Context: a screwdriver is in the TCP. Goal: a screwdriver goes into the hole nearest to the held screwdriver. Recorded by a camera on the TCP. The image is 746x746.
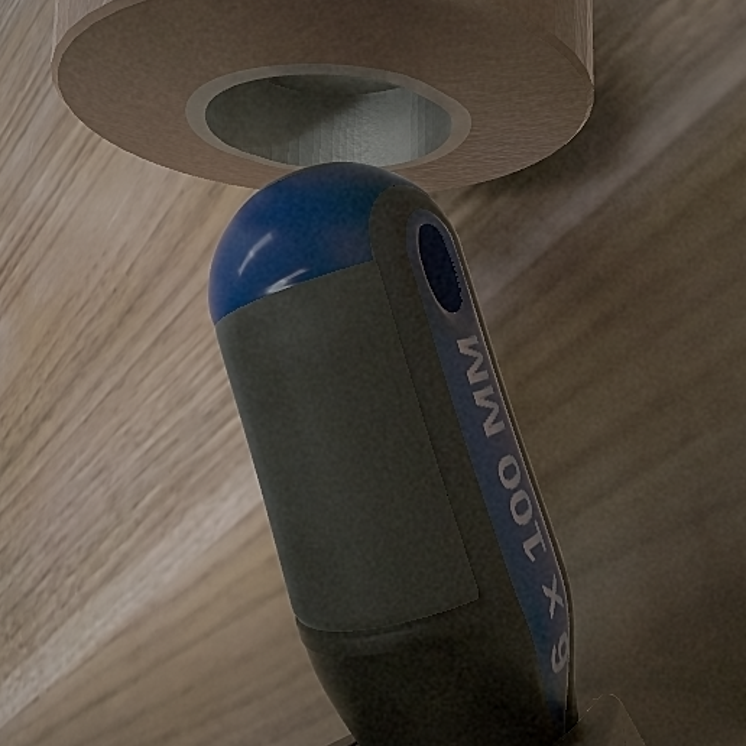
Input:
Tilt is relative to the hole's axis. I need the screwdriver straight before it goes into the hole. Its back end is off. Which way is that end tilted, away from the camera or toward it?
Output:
Toward the camera.

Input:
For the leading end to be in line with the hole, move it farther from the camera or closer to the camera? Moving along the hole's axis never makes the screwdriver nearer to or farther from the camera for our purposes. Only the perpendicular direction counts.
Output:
Farther

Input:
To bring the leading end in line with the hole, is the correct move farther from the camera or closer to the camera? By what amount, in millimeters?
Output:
Farther, 3.7 mm

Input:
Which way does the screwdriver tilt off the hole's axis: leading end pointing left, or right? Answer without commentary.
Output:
Left

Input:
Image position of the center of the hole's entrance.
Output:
(330, 130)

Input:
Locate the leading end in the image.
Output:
(306, 181)

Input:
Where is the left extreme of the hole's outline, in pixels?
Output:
(205, 123)

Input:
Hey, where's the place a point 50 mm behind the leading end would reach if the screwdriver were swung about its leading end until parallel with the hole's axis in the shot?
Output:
(294, 563)

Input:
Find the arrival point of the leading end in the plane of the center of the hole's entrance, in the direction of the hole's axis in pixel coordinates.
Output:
(308, 119)
